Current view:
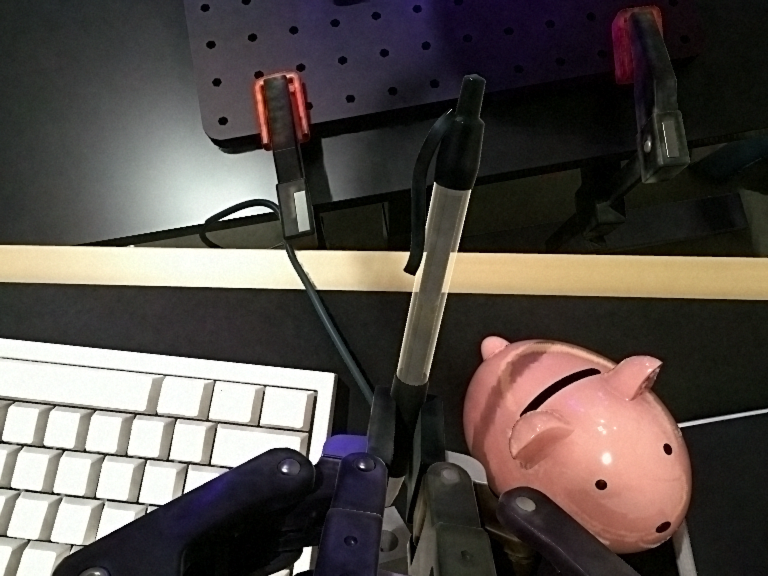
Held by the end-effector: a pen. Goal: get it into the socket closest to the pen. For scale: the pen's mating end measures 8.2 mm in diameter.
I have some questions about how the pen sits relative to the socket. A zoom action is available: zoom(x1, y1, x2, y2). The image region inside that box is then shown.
zoom(280, 376, 480, 576)
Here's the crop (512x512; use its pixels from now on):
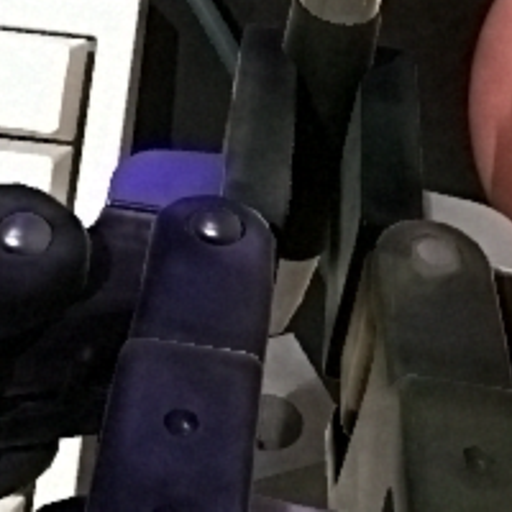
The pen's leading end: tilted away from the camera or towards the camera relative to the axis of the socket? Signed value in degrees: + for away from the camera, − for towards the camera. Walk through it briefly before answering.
If it were straight, the pen would be seen about 49° from end-on
It's seen about 43° from end-on
Its tail end leans 49 - 43 = 6° towards the camera, so its leading end points away from the camera
Answer: 6
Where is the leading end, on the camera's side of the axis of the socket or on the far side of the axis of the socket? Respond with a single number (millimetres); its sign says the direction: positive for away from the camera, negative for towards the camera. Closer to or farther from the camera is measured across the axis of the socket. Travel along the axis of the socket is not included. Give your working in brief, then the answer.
Leading end at (271, 324), socket at (266, 421)
Gap along the axis ≈ 25.5 mm
Pushed straight in, it lands at (254, 465)
Its miss has a component of 45.1 px towards the camera
Scale that way ≈ 5.35 px/mm
Offset = 45.1 / 5.35 = 8.4 mm
Answer: -8.4
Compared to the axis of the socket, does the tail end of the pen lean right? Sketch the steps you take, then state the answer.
Leading end at (271, 324)
50 mm back along its center line: (331, 31)
If it were straight, that would be at (309, 5)
The difference has a component of 25.4 px right
At about 8.15 px/mm, that's 25.4 / 8.15 = 3.1 mm
Its tail end leans asin(3.1 / 50) = 4° that way, so its leading end points left
Answer: Yes
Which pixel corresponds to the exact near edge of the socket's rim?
(263, 450)
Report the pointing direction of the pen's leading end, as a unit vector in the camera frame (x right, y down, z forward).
[-0.15, 0.88, 0.46]
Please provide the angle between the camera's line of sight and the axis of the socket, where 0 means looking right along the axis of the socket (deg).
45 degrees
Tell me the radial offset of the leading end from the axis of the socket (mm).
8.5 mm
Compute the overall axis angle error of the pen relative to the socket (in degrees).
7 degrees
